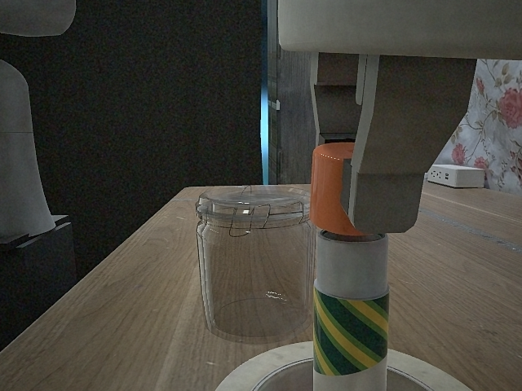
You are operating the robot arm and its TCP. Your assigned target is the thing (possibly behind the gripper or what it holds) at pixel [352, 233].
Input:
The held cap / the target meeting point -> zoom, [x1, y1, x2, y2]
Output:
[290, 160, 420, 290]
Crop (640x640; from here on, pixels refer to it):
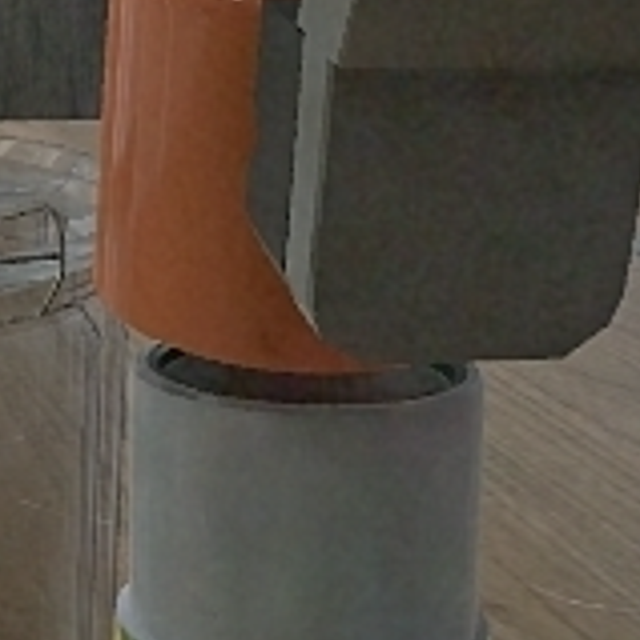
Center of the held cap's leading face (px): (281, 289)
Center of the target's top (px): (304, 362)
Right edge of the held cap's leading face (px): (477, 307)
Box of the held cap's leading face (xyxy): [92, 219, 478, 374]
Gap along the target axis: 5 mm
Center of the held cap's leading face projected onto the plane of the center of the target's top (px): (280, 361)
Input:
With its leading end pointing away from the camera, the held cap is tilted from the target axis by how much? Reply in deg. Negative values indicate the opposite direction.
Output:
11
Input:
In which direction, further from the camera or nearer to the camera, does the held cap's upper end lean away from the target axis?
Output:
Nearer
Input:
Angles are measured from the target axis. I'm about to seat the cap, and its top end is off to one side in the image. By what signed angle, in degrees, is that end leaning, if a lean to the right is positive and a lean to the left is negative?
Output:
4°
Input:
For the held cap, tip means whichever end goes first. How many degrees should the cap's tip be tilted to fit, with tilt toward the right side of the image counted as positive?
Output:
4°
